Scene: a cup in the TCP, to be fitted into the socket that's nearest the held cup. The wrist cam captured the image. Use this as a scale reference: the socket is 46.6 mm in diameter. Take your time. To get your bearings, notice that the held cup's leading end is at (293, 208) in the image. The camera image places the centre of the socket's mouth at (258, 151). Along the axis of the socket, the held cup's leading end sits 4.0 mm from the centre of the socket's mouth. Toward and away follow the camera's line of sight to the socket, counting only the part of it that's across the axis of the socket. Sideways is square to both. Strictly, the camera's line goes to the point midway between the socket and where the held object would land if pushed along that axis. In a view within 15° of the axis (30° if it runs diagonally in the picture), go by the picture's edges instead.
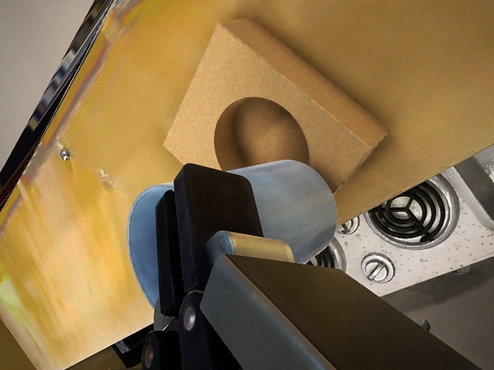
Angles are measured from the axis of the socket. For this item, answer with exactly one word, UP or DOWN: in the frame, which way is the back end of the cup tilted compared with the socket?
UP
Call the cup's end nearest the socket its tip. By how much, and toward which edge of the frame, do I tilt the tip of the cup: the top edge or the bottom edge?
11° toward the top edge
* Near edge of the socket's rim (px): (296, 120)
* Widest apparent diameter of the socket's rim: 110 px
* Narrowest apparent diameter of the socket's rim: 89 px
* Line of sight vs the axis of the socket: 36 degrees
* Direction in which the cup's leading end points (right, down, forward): [0.65, -0.21, 0.73]
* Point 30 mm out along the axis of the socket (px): (217, 175)
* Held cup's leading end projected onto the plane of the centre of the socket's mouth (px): (297, 204)
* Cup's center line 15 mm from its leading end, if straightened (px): (276, 223)
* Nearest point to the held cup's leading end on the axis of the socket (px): (253, 154)
